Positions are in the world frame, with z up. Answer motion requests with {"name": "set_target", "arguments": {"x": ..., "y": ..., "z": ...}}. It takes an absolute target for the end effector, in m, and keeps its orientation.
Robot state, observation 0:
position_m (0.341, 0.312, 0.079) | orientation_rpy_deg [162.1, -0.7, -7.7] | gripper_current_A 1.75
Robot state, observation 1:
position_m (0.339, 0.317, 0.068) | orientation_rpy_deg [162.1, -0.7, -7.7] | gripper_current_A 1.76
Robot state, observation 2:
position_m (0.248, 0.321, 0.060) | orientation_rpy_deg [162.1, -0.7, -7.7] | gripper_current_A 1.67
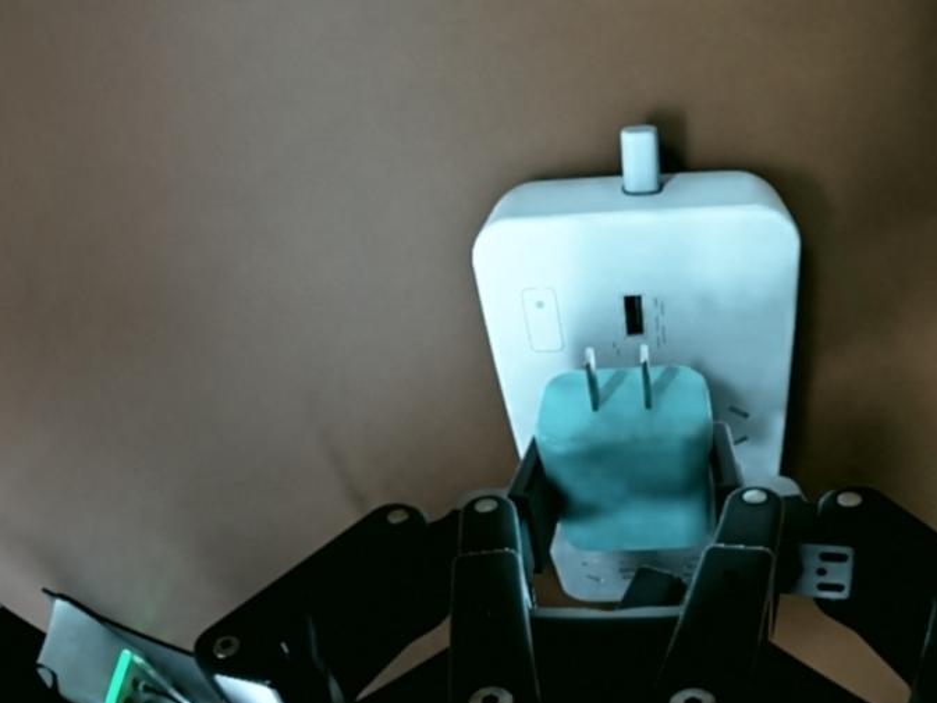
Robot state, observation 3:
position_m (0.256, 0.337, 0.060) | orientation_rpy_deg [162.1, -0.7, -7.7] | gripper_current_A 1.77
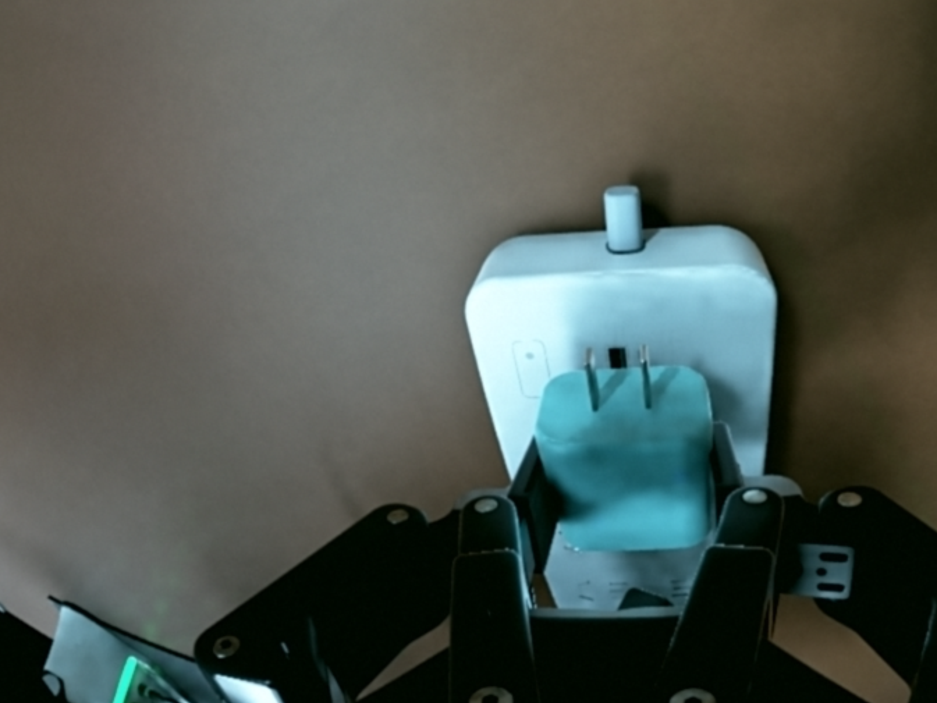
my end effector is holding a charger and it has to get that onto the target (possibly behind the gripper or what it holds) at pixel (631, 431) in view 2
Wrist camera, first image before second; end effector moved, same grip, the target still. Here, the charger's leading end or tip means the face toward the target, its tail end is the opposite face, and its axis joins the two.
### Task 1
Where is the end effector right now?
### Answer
(0.256, 0.337, 0.060)

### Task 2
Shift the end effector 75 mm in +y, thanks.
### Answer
{"name": "set_target", "arguments": {"x": 0.256, "y": 0.412, "z": 0.060}}

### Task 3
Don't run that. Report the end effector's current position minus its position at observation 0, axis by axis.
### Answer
(-0.085, 0.025, -0.019)
